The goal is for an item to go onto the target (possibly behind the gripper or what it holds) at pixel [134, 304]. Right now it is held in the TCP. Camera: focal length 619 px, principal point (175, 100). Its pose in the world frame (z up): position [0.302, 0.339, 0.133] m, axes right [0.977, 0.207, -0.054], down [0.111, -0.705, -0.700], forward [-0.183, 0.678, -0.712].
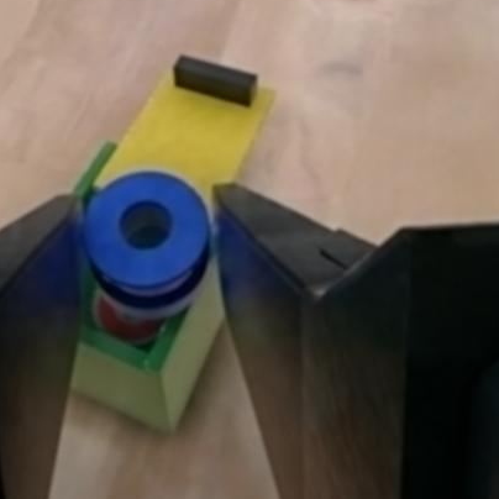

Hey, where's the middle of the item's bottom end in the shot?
(151, 261)
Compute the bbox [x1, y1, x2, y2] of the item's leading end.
[93, 209, 209, 319]
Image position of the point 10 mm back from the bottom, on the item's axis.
(147, 235)
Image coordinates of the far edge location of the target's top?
(127, 265)
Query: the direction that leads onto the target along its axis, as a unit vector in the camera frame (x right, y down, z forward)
[0.05, 0.70, 0.71]
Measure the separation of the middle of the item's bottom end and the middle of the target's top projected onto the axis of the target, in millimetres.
31 mm
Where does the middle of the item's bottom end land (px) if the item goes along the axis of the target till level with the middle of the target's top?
(163, 338)
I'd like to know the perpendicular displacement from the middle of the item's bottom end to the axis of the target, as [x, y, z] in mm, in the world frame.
[-8.0, 6.3, 0.0]
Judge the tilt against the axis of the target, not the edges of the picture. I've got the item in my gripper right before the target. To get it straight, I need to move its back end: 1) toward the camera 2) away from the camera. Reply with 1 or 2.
2
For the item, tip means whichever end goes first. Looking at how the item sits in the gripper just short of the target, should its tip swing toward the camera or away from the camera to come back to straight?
Its tip should swing 7° toward the camera.
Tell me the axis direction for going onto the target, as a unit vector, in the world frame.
[0.00, 0.00, -1.00]
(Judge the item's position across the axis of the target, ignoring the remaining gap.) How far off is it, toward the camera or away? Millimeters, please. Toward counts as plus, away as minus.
+9 mm
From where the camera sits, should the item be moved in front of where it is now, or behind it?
behind
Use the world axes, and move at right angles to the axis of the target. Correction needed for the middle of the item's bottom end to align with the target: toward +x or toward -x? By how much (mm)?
-x, 8 mm
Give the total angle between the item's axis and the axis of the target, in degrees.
7°
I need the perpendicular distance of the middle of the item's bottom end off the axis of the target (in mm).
10 mm
